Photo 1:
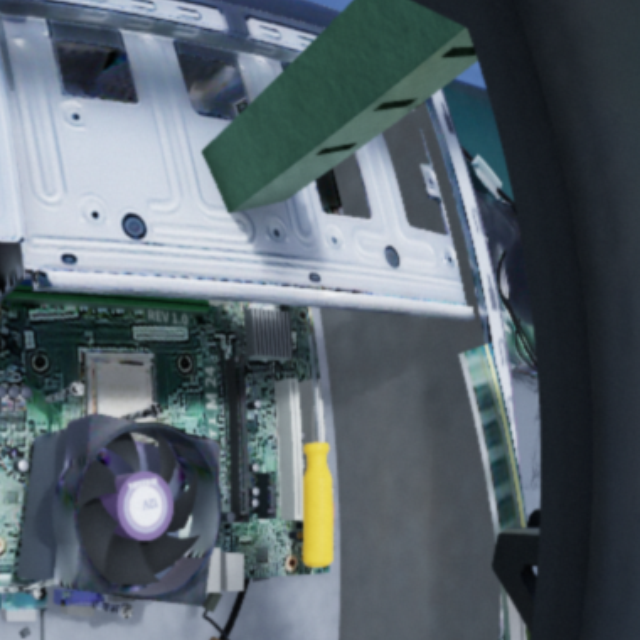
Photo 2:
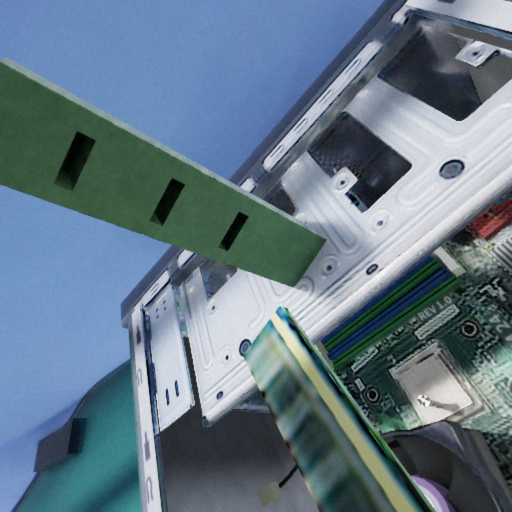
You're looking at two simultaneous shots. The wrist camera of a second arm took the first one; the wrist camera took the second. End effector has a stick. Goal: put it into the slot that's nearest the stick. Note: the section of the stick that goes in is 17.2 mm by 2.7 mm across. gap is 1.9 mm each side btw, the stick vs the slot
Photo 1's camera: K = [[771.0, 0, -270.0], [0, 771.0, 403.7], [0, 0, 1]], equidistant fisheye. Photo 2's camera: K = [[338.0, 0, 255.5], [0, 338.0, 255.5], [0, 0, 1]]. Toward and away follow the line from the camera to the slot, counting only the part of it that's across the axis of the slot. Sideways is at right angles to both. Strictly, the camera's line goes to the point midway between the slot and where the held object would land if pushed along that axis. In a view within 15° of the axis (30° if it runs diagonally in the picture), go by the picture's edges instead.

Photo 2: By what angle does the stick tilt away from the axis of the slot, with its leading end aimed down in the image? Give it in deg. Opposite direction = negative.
-2

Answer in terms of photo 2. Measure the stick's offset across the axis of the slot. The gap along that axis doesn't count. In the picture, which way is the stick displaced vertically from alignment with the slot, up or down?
Down

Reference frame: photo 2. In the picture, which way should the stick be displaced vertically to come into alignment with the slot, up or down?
Up

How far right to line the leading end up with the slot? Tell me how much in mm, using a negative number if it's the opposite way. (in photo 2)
-2

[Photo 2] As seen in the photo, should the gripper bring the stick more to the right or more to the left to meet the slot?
It should bring it more to the left.

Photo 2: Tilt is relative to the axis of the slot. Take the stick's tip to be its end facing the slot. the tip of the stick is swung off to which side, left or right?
right
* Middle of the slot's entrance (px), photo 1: (395, 104)
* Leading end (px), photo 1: (474, 348)
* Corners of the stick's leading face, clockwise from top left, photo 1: (458, 353), (463, 351), (490, 342), (485, 344)
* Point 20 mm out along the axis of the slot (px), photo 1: (420, 159)
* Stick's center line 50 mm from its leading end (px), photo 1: (507, 499)
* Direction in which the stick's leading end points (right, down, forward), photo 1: [-0.18, -0.96, 0.19]
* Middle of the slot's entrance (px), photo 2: (167, 202)
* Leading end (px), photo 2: (264, 331)
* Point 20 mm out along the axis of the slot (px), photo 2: (181, 221)
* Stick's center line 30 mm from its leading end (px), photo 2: (330, 440)
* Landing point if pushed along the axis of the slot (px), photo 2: (172, 210)
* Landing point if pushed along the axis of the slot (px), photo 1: (385, 109)

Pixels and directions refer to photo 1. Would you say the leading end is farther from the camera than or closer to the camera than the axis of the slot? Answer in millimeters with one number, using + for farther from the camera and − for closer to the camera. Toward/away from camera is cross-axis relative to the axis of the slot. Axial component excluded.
1
